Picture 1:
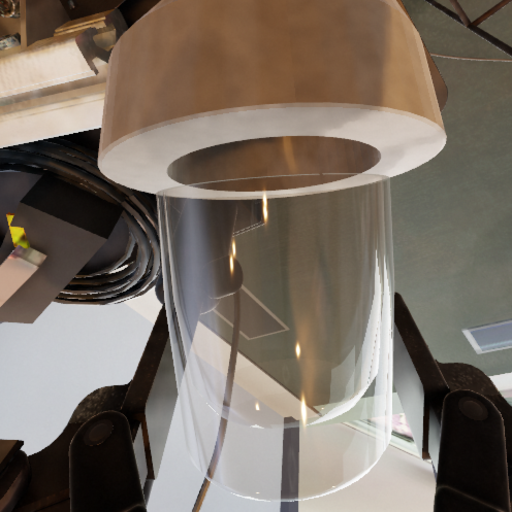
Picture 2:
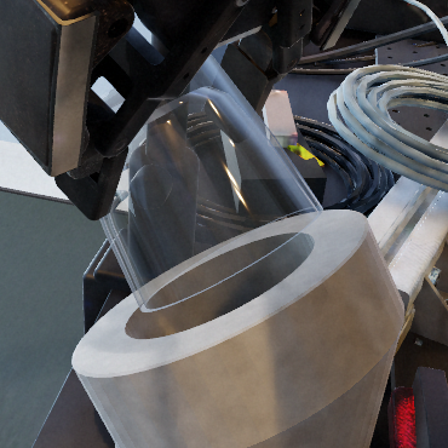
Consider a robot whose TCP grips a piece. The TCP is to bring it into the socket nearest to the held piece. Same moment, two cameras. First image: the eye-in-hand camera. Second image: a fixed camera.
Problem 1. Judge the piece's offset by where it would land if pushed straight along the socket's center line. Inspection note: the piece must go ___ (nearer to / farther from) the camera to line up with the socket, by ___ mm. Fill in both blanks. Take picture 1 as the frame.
Farther from, 13 mm
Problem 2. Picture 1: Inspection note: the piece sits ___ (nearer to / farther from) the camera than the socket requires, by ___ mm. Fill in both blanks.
Nearer to, 13 mm
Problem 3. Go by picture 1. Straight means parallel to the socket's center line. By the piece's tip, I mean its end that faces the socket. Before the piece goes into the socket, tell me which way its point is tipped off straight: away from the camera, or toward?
Toward
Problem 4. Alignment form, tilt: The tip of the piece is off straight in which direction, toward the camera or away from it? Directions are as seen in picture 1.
The tip is off straight by 7° toward the camera.
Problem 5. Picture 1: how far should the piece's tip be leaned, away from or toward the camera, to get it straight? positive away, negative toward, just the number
+7°
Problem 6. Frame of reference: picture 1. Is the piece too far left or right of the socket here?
left
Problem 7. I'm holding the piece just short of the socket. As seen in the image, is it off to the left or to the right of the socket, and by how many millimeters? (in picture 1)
To the left, 1 mm
